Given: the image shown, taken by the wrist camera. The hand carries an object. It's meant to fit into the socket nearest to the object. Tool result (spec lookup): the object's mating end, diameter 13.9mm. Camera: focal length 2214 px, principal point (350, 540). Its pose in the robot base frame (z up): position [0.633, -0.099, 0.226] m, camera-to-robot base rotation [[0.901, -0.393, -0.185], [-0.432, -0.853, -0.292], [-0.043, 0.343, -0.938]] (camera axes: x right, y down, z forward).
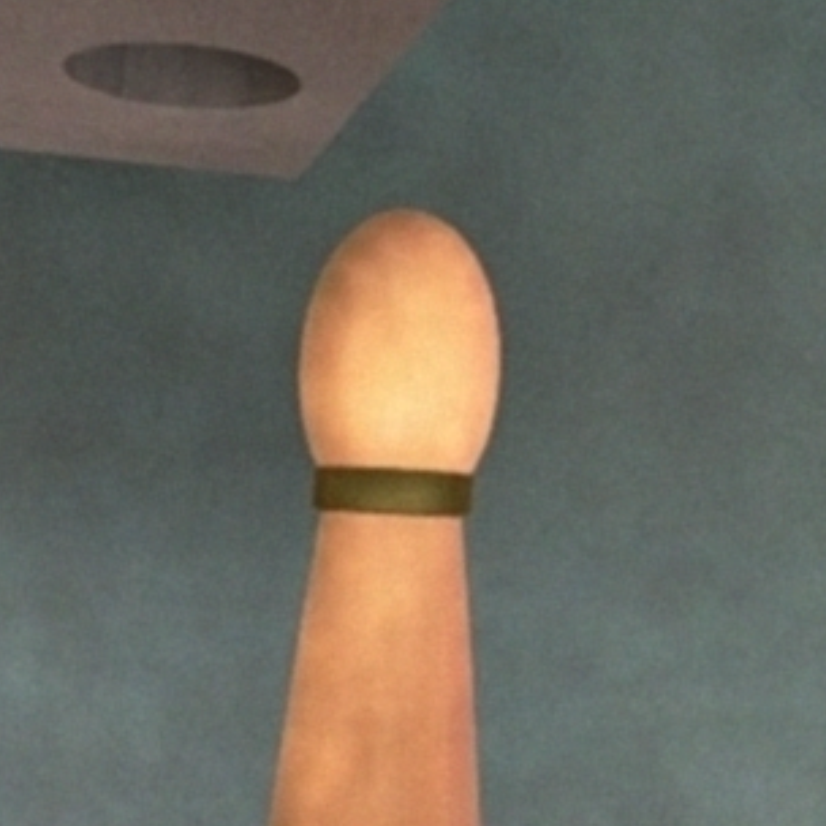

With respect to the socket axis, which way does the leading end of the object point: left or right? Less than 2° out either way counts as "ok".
ok
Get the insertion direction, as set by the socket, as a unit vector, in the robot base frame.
[0.44, 0.81, -0.40]
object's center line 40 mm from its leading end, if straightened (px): (373, 792)
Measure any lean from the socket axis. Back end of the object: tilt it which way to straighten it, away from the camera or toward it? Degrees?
Toward the camera, 4°
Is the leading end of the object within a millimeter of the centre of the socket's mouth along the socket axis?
no
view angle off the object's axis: 82°
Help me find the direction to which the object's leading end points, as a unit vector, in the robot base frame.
[0.44, 0.83, -0.34]
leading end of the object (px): (408, 211)
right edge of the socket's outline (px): (302, 85)
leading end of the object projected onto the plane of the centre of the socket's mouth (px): (415, 91)
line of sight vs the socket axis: 75°
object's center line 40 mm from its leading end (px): (375, 789)
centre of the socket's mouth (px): (182, 77)
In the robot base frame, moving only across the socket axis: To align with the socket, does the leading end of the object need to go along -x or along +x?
-x
